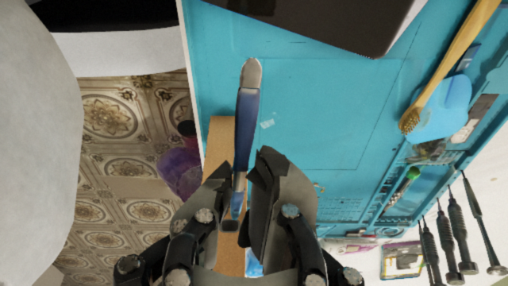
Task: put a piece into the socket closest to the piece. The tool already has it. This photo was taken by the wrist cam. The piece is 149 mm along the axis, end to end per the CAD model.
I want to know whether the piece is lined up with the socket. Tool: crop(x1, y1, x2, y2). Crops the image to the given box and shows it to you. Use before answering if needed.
crop(190, 170, 290, 270)
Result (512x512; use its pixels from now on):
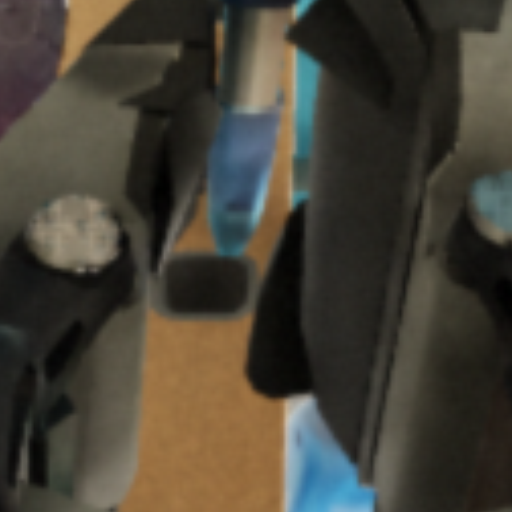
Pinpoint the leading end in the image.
(229, 251)
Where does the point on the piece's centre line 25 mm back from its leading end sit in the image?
(238, 179)
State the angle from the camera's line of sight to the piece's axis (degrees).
21 degrees
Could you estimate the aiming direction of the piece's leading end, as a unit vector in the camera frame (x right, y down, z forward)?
[-0.09, 0.57, 0.82]
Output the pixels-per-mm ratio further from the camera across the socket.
6.4
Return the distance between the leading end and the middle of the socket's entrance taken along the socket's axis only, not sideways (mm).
7.3 mm
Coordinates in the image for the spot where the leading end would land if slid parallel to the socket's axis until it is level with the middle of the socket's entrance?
(230, 275)
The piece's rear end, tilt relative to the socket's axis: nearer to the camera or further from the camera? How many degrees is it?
nearer, 7 degrees
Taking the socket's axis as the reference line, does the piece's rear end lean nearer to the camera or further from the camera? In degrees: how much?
nearer, 7 degrees
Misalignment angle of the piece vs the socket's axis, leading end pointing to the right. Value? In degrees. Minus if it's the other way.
-3
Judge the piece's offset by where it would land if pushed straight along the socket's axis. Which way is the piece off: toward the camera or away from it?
Away from the camera, 1.2 mm.
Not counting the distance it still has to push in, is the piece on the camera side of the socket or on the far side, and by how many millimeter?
On the far side, 1.2 mm.
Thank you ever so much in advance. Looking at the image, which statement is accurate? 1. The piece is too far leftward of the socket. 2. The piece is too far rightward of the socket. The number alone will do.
2
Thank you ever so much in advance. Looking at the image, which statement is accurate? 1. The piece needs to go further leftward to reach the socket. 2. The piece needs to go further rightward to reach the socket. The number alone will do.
1
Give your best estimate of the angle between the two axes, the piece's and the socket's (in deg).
8 degrees
